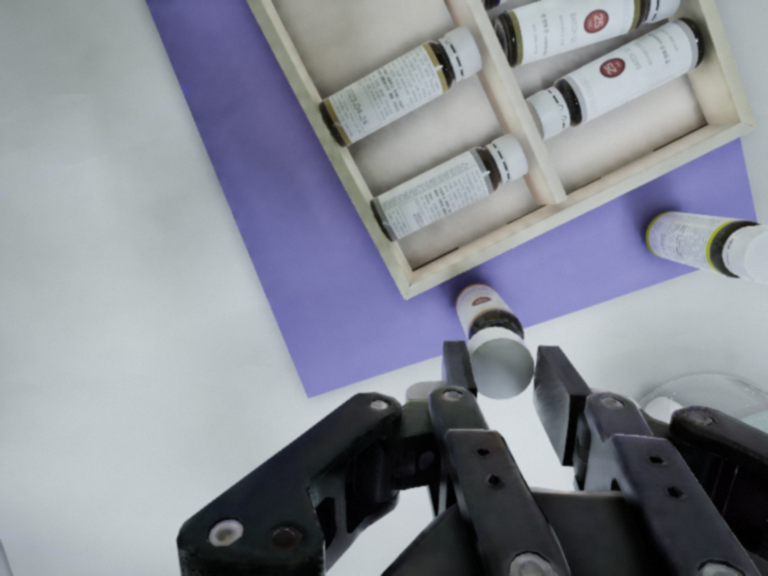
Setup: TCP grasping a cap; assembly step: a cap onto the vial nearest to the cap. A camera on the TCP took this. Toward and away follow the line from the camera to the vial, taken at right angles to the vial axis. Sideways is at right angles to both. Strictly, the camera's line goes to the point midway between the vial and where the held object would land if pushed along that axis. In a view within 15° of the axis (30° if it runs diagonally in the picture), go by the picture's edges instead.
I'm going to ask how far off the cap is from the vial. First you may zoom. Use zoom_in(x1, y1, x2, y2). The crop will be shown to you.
zoom_in(410, 270, 550, 410)
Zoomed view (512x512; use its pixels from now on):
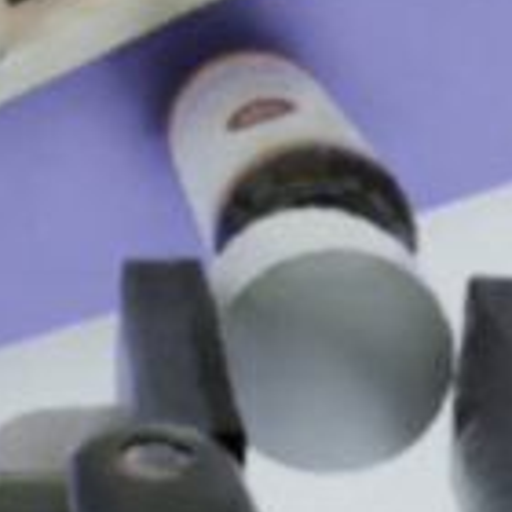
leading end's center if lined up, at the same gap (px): (399, 386)
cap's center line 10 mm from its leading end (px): (326, 349)
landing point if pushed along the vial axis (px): (255, 206)
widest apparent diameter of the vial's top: 164 px
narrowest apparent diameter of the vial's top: 151 px
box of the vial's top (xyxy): [251, 193, 411, 344]
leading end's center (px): (309, 312)

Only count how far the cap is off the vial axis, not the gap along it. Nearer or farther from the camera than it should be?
nearer
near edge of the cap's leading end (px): (258, 219)
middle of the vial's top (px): (331, 269)
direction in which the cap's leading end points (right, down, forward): [0.07, -0.20, 0.98]

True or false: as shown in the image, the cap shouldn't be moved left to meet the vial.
True

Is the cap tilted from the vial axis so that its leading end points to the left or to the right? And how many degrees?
1 degree right
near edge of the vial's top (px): (294, 201)
